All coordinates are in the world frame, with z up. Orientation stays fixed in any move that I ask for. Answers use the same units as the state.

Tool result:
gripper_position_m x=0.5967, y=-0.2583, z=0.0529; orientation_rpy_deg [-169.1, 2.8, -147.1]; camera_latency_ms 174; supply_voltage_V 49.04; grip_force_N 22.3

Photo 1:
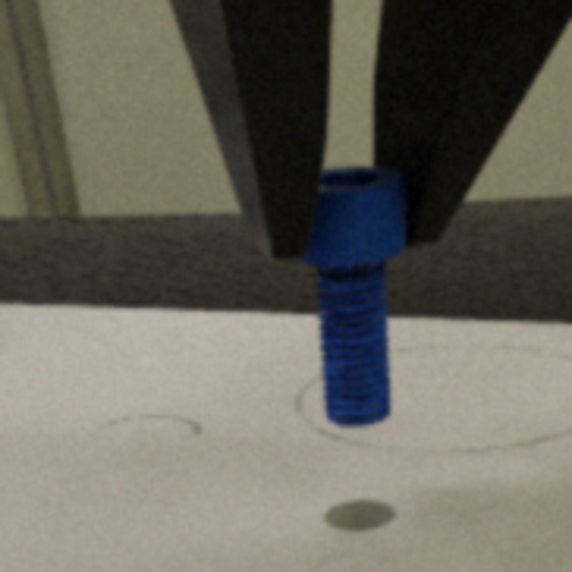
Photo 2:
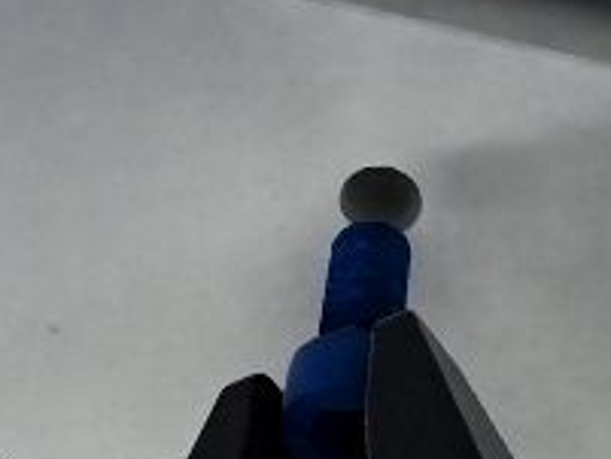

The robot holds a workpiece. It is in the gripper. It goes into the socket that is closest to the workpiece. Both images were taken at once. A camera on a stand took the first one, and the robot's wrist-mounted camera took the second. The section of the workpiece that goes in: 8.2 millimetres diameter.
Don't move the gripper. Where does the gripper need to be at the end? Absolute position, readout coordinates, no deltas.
x=0.5967, y=-0.2583, z=0.0529
